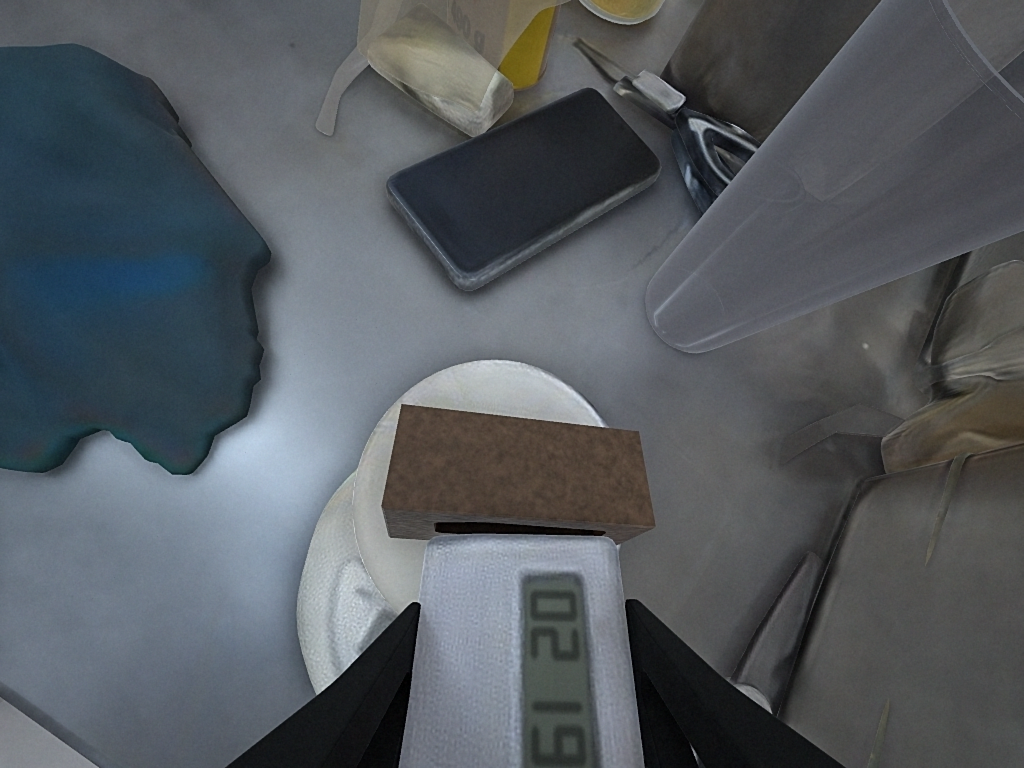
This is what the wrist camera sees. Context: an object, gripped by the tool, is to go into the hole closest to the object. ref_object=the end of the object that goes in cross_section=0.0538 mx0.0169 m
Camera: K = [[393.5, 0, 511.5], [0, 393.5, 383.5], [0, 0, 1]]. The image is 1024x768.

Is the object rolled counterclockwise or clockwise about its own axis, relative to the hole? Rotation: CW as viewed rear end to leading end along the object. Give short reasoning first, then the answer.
Across its leading end, its midline runs from (432, 537) to (612, 540)
Matched to the hole, that would run from (430, 533) to (606, 544)
So it's rolled about 12° counterclockwise
Final answer: Counterclockwise

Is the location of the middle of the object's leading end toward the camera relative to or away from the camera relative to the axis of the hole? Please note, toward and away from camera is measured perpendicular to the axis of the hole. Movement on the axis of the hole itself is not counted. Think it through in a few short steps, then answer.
Leading end at (521, 539), hole at (520, 531)
Gap along the axis ≈ 4.5 mm
Pushed straight in, it lands at (521, 523)
Its miss has a component of 8.7 px toward the camera
Scale that way ≈ 0.8 px/mm
Offset = 8.7 / 0.8 = 10.9 mm
Final answer: Toward

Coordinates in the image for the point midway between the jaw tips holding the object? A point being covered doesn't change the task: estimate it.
(522, 620)

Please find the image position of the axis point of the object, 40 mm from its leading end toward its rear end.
(521, 721)

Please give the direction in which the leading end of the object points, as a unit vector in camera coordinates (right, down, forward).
[0.02, -0.83, 0.55]

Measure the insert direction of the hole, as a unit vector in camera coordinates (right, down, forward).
[0.02, -0.84, 0.55]

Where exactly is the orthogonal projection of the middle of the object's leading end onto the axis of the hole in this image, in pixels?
(520, 546)

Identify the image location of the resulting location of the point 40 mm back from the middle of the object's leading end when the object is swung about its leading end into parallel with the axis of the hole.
(521, 721)
